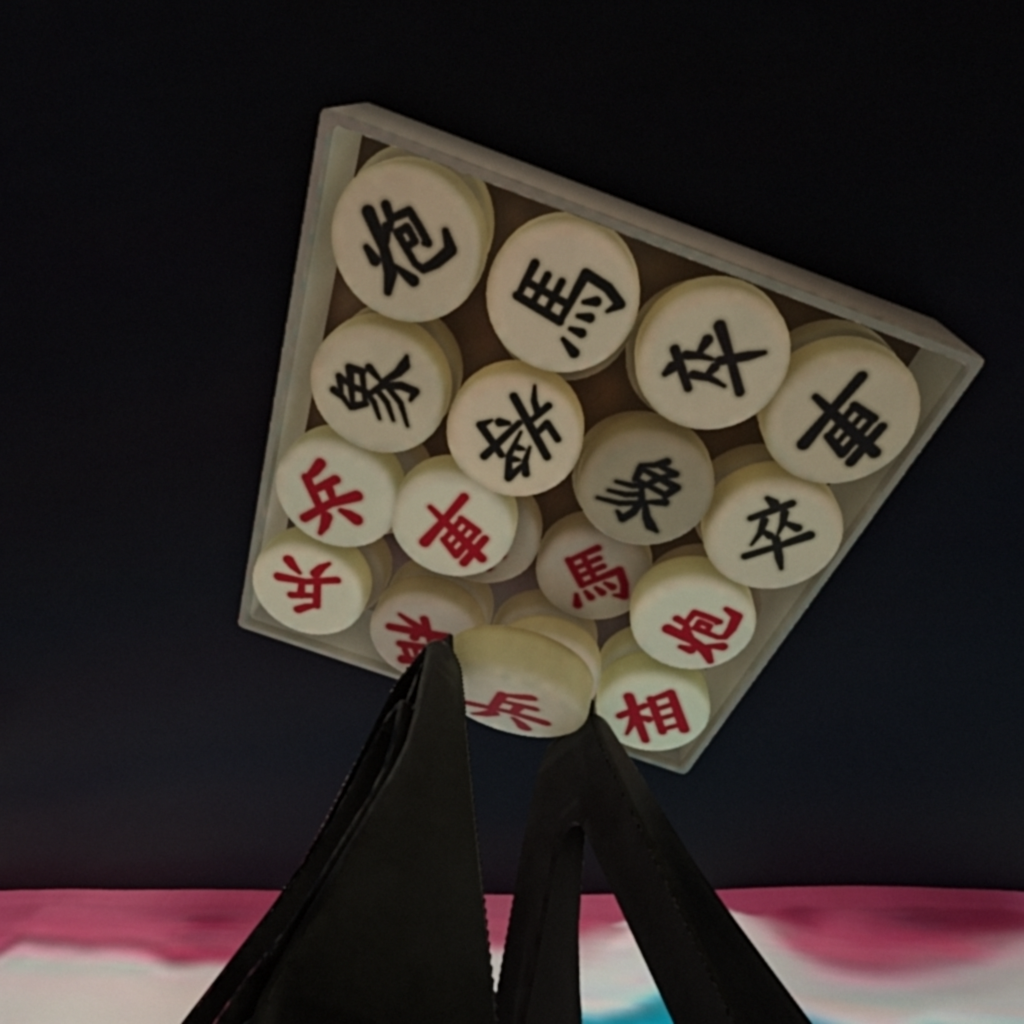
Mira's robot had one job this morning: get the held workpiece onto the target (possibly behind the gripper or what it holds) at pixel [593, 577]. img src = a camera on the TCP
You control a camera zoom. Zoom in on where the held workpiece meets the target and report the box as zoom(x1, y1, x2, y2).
zoom(270, 330, 780, 840)
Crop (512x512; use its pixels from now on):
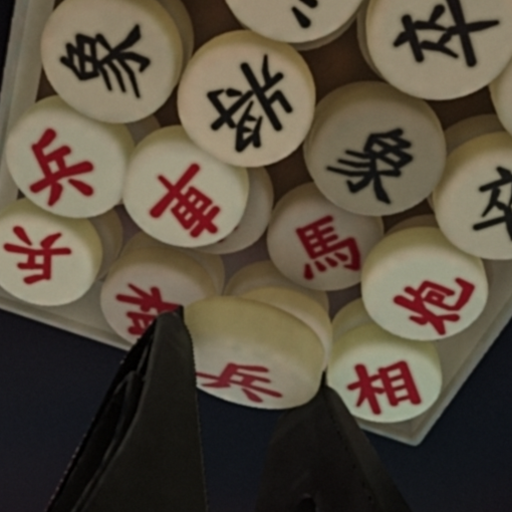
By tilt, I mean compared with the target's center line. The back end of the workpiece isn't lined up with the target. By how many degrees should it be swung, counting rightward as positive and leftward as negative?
+7°
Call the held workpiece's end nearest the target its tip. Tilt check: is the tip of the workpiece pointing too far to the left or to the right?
right
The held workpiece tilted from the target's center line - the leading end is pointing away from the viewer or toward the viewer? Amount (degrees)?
21° toward
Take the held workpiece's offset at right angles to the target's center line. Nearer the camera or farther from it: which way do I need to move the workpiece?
Farther from it.
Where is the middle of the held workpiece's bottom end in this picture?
(252, 331)
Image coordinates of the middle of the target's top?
(324, 248)
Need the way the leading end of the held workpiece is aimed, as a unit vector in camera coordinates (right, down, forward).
[0.25, -0.77, 0.59]
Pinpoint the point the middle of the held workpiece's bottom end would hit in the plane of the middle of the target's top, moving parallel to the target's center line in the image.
(272, 212)
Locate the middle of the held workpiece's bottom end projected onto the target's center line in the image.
(317, 372)
